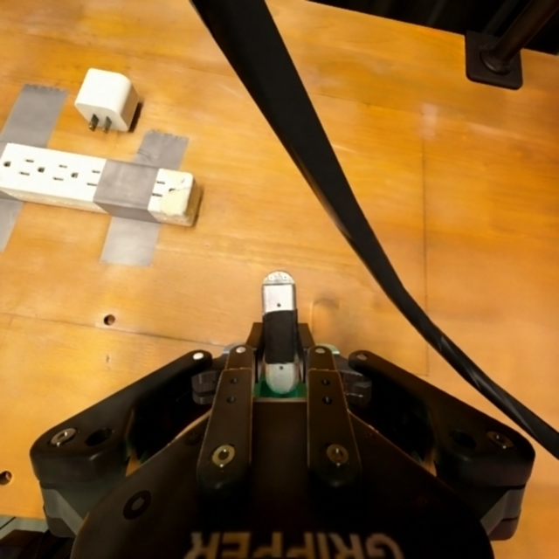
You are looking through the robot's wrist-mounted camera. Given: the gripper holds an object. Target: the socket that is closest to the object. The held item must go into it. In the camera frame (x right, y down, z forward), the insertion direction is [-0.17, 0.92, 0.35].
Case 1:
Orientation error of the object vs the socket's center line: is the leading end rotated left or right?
Right
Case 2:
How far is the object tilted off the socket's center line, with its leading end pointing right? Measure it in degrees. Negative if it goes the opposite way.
14
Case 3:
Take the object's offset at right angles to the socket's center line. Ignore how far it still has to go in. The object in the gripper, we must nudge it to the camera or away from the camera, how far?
To the camera, 9.2 mm.
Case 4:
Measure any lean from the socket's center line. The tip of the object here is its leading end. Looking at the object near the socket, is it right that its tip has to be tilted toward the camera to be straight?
No
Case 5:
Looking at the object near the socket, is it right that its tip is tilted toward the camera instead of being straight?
Yes
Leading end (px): (282, 385)
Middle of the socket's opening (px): (279, 398)
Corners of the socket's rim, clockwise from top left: (261, 380), (297, 385), (299, 420), (257, 414)
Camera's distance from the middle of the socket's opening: 18.3 cm
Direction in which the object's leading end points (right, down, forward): [0.04, 0.99, 0.14]
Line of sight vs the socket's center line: 42°
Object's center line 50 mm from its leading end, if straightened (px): (295, 329)
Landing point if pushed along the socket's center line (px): (281, 388)
